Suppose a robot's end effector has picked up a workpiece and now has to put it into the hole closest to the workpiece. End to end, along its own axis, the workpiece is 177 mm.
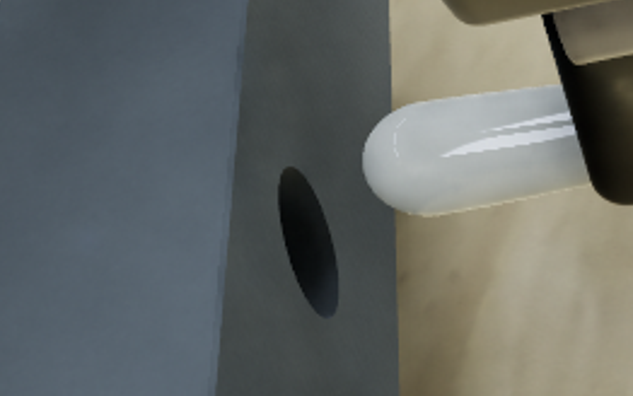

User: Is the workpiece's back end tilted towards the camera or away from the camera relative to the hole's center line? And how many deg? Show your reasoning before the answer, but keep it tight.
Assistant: Leading end at (365, 168)
20 mm back along its center line: (535, 140)
If it were straight, that would be at (530, 119)
The difference has a component of 0.2 px towards the camera
At about 1.28 px/mm, that's 0.2 / 1.28 = 0.2 mm
Its back end leans asin(0.2 / 20) = 1° that way, so its leading end points away from the camera
Final answer: towards, 1 deg
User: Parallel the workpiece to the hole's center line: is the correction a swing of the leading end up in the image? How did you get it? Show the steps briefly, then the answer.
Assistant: Leading end at (365, 168)
20 mm back along its center line: (535, 140)
If it were straight, that would be at (530, 119)
The difference has a component of 21.3 px down in the image
At about 8.92 px/mm, that's 21.3 / 8.92 = 2.4 mm
Its back end leans asin(2.4 / 20) = 7° that way, so its leading end points up in the image
Final answer: no
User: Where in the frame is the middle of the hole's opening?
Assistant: (309, 241)
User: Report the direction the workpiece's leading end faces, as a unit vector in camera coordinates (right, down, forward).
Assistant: [-0.94, 0.16, 0.29]
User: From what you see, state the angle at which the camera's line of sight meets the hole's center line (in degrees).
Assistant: 73 deg
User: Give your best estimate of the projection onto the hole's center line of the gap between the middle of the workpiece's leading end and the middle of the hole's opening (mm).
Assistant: 8.9 mm
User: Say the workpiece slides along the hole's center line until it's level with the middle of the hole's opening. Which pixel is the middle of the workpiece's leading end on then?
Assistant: (294, 189)
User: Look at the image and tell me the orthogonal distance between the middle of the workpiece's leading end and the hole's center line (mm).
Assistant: 6.5 mm
